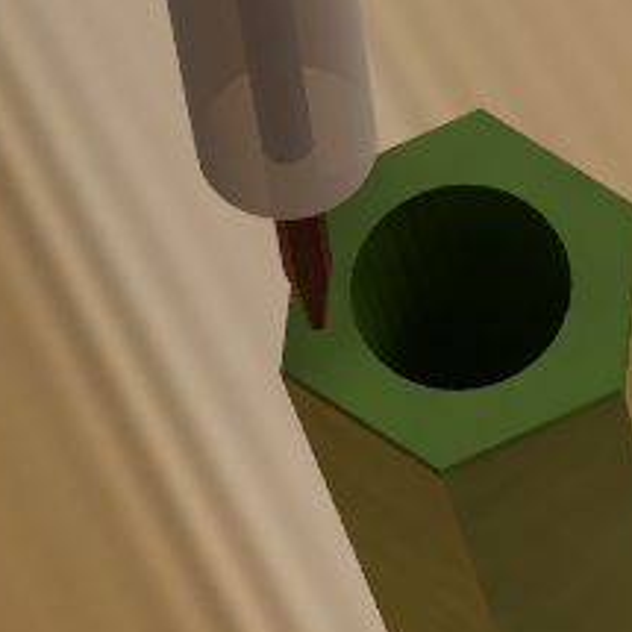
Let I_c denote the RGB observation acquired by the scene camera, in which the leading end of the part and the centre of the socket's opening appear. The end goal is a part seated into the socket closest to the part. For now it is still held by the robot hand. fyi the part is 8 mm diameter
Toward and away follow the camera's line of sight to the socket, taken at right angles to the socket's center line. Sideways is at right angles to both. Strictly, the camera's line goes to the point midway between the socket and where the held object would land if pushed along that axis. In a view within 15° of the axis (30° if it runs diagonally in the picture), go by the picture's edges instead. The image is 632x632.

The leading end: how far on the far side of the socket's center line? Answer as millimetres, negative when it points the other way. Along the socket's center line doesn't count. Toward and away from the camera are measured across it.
-0.6
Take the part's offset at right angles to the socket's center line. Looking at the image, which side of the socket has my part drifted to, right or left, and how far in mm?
Left, 6.9 mm
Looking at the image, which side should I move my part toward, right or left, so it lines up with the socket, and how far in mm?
Right, 6.9 mm
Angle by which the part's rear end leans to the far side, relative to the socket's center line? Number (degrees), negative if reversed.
+5.6
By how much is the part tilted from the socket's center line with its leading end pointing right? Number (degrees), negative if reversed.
-5.8
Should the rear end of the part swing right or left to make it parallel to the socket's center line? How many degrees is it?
5.8° left
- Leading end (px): (317, 323)
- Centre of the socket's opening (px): (460, 286)
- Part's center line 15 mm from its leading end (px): (288, 154)
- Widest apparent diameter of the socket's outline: 223 px
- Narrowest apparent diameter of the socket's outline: 203 px
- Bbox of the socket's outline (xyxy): [349, 184, 572, 390]
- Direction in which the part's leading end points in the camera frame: [-0.05, 0.40, 0.91]
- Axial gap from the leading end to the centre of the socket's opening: 2.6 mm
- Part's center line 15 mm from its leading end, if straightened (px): (265, 192)
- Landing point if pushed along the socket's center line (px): (325, 345)
